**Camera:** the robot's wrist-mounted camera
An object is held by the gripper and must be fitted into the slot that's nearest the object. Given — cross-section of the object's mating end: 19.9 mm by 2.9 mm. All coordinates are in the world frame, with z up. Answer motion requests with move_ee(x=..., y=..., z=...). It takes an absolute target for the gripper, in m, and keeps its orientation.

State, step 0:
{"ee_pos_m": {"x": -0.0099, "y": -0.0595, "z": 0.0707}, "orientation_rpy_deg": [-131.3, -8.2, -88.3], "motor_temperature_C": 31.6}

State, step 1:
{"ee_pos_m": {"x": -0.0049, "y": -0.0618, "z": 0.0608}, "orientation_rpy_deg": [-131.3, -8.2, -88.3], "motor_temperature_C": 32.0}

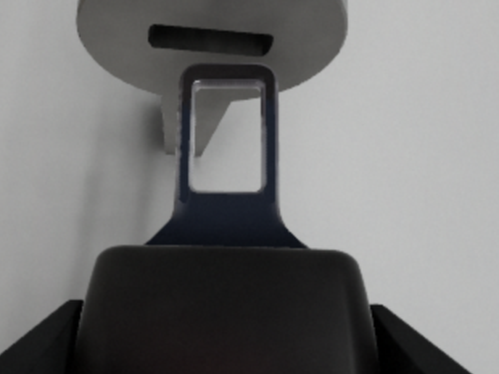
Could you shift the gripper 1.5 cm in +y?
move_ee(x=-0.0049, y=-0.0468, z=0.0608)
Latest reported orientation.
[-131.3, -8.2, -88.3]
